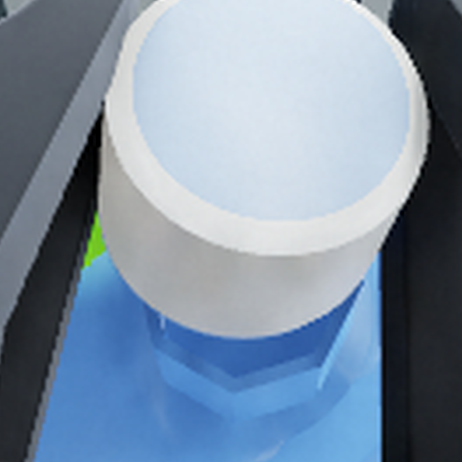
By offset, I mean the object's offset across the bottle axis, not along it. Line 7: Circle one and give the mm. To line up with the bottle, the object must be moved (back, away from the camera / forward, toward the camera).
Forward, toward the camera, 6.0 mm
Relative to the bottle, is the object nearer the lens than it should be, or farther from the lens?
Farther
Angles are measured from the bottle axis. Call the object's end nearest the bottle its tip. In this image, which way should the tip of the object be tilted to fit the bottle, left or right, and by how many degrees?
Right, 8.3 degrees
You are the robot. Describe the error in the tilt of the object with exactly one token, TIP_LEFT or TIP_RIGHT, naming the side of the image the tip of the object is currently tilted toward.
TIP_LEFT
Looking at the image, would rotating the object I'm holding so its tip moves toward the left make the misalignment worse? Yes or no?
Yes
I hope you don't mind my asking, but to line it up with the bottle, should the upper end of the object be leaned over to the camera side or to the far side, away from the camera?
Camera side
